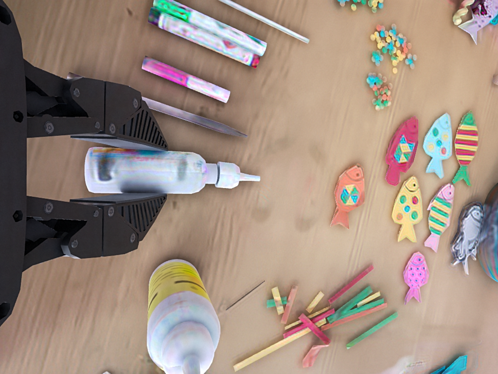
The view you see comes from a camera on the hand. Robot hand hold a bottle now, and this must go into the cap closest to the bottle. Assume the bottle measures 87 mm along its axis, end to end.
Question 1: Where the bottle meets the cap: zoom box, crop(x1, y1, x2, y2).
crop(140, 140, 250, 250)
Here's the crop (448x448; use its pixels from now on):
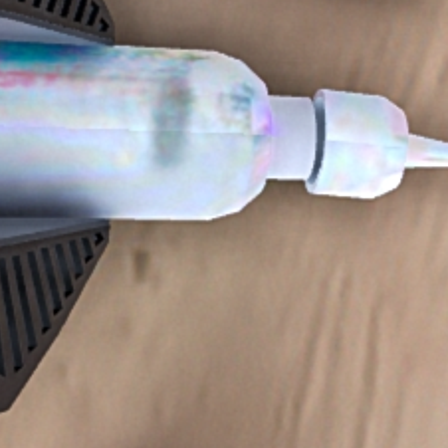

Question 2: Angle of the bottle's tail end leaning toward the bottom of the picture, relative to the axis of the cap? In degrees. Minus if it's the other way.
4

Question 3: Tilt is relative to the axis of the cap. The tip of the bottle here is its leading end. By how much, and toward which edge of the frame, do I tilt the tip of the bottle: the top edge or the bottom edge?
4° toward the bottom edge

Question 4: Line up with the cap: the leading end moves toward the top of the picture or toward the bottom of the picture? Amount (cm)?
Down, 0.03 cm

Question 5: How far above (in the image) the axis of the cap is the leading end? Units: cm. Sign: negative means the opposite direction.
0.03

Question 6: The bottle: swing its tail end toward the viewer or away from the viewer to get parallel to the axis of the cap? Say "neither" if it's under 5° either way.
neither

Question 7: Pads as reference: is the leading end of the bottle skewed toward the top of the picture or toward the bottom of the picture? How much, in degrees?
0°
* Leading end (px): [306, 138]
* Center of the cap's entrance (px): [315, 140]
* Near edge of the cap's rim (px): [325, 141]
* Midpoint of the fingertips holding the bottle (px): [37, 130]
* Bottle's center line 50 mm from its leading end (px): [26, 129]
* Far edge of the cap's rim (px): [306, 139]
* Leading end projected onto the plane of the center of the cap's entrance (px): [315, 139]
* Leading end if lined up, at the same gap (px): [306, 140]
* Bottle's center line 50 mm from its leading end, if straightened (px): [27, 109]
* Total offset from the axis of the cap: 0.03 cm
